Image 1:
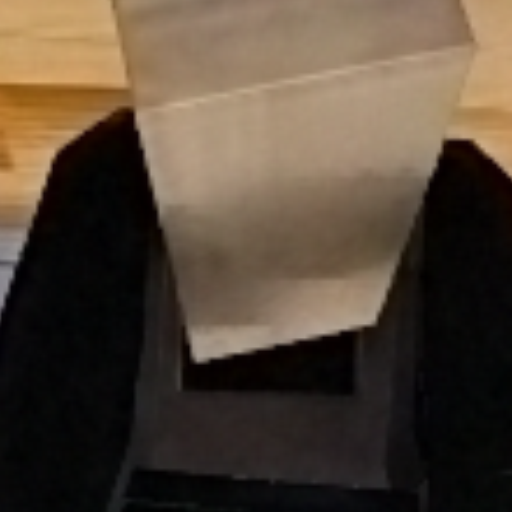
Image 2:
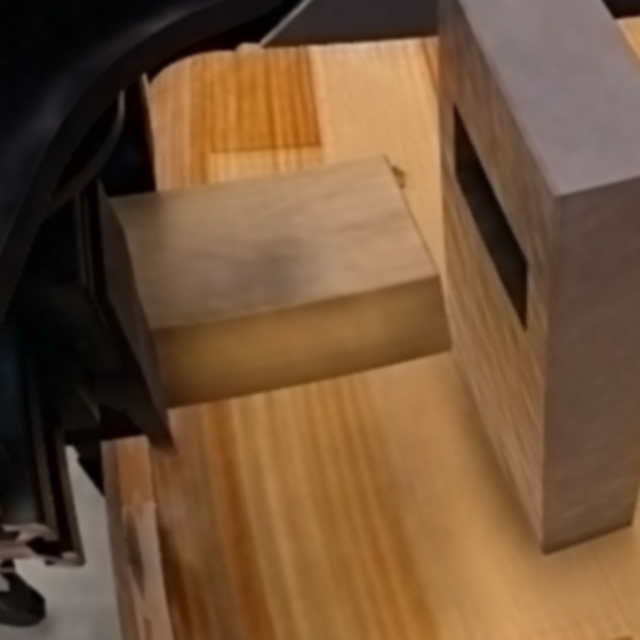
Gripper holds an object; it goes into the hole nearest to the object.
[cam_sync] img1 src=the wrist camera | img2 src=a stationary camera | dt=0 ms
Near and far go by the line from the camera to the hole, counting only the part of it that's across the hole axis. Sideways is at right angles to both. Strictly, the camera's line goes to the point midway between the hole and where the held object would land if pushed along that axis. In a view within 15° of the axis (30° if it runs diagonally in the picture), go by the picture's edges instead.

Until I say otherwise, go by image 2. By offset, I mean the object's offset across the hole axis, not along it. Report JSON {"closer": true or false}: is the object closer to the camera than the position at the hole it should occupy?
{"closer": false}
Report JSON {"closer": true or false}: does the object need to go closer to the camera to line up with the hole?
{"closer": true}
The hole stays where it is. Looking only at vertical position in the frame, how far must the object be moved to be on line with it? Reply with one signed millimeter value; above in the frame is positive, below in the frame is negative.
+2.4 mm
